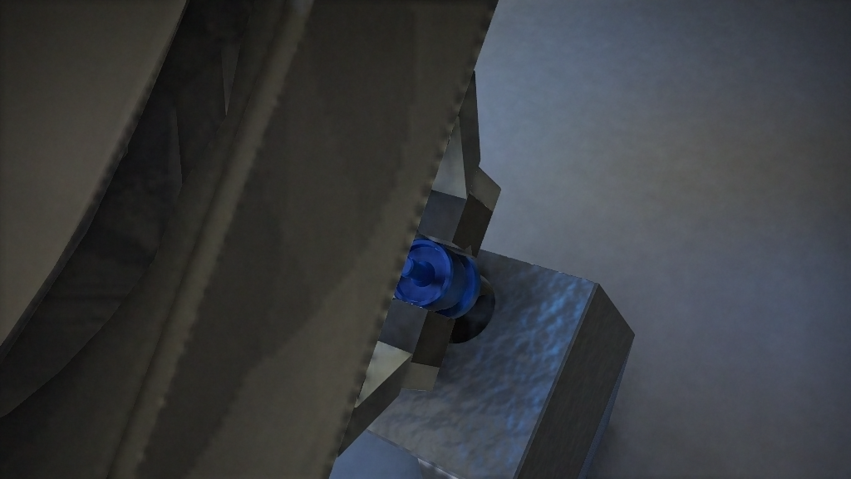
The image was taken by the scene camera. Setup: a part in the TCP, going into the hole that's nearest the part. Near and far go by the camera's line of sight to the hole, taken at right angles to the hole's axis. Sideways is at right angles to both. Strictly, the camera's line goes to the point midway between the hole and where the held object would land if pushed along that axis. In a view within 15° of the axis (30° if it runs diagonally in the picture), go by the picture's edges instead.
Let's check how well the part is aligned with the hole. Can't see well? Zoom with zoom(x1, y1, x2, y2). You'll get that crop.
zoom(330, 140, 550, 360)
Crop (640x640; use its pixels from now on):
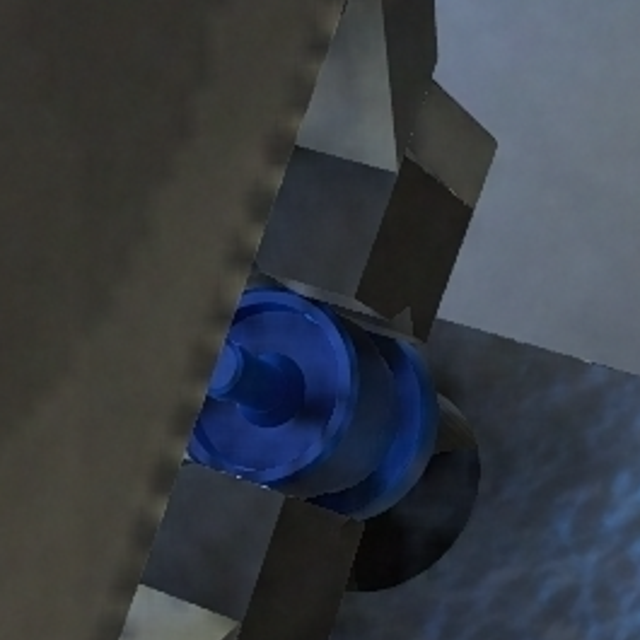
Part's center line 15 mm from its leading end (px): (263, 385)
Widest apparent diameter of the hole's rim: 223 px
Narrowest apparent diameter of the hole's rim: 186 px
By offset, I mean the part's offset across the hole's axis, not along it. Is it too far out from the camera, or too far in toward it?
Too far out from the camera, 3 mm.
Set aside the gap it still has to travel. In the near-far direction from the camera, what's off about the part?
It's too far from the camera.
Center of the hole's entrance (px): (376, 485)
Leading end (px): (344, 422)
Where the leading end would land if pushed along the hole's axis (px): (363, 439)
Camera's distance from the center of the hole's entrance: 16.0 cm
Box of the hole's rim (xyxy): [277, 382, 479, 592]
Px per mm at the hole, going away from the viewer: 11.7
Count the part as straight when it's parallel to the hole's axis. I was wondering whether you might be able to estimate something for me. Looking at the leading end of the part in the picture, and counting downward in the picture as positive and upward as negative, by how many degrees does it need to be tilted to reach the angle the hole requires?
+7°
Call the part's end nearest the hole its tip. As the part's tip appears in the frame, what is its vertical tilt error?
Tip tilted up
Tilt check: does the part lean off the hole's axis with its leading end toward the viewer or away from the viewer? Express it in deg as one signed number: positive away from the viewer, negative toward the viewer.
+12
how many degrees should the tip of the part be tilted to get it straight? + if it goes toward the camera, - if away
+12°
